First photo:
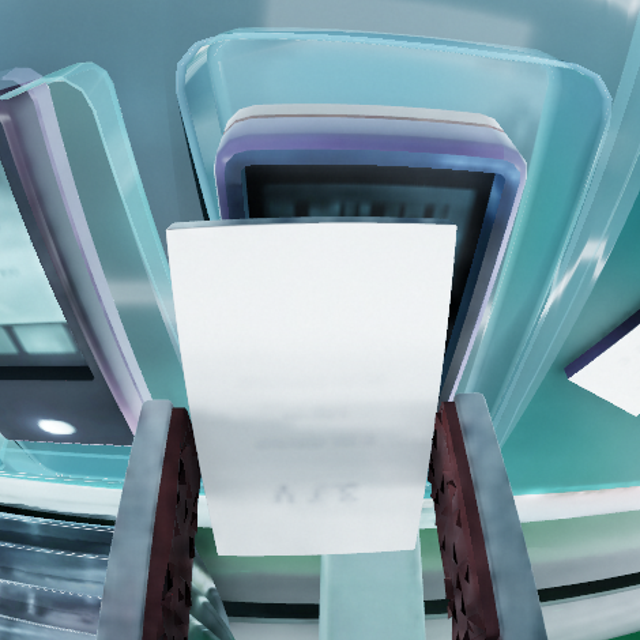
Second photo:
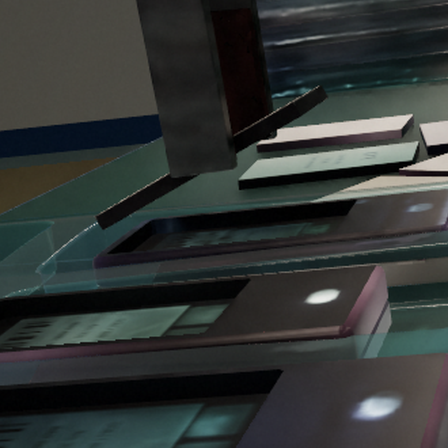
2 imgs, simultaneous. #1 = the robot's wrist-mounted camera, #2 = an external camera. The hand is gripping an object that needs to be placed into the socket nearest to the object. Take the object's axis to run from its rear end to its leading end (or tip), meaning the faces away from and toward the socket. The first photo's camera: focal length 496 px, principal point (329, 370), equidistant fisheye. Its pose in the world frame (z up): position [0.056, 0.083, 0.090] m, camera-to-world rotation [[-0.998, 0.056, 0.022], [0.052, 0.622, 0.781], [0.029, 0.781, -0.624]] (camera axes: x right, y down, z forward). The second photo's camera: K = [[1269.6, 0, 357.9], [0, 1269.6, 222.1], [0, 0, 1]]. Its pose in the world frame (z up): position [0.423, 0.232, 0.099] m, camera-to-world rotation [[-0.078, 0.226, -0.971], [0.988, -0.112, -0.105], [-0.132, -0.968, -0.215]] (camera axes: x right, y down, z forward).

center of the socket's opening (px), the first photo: (363, 317)
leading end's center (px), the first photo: (313, 409)
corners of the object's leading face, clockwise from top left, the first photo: (172, 222), (448, 218), (411, 534), (220, 540)
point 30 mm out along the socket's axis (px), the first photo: (375, 447)
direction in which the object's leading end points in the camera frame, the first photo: [-0.05, -0.48, 0.88]
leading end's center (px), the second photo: (219, 162)
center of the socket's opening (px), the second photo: (236, 226)
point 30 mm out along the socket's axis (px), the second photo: (221, 129)
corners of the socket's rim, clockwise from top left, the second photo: (104, 254), (150, 220), (359, 199), (335, 233)
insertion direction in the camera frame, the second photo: [0.13, 0.97, 0.21]
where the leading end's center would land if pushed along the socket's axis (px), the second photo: (230, 233)
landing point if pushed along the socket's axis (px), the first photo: (312, 320)

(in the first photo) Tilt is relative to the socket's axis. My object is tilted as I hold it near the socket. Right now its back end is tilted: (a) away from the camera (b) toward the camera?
b

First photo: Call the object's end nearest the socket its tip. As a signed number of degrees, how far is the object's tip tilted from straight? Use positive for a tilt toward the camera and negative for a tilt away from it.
-22.8°

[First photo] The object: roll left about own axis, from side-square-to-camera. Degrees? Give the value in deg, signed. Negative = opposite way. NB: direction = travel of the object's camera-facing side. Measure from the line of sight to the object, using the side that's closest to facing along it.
-1.6

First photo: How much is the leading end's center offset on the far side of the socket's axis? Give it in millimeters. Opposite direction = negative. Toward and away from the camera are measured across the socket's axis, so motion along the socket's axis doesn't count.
0.0

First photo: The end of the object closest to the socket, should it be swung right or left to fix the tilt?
It should be swung right.

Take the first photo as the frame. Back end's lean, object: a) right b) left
a

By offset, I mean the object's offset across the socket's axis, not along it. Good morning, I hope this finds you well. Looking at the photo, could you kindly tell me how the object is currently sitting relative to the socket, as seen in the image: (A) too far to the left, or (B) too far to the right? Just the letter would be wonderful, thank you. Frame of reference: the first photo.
A

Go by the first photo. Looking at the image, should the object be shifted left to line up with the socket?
No
